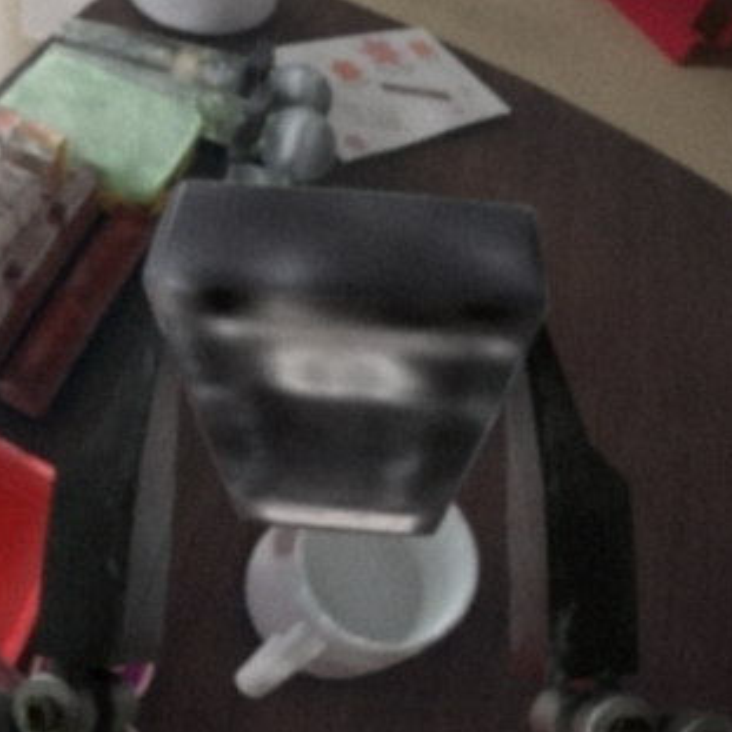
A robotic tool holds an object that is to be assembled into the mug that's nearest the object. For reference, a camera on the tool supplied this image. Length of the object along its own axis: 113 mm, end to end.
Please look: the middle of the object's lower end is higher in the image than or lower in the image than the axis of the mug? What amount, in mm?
Lower, 8.6 mm

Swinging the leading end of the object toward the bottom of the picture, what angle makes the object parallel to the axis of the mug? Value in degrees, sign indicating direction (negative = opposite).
-1

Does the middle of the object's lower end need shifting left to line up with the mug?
No

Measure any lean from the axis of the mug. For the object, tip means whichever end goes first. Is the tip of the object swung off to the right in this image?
Yes.

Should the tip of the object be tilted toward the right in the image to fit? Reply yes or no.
no
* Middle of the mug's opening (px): (390, 556)
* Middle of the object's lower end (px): (340, 504)
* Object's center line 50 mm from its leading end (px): (342, 431)
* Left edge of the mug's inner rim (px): (302, 551)
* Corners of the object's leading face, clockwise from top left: (251, 465), (436, 481), (433, 541), (241, 524)
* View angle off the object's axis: 18 degrees
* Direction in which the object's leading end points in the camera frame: [-0.02, 0.58, 0.82]
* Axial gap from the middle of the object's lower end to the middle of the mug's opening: 95.2 mm
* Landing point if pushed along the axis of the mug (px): (273, 568)
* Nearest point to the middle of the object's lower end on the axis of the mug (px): (498, 488)
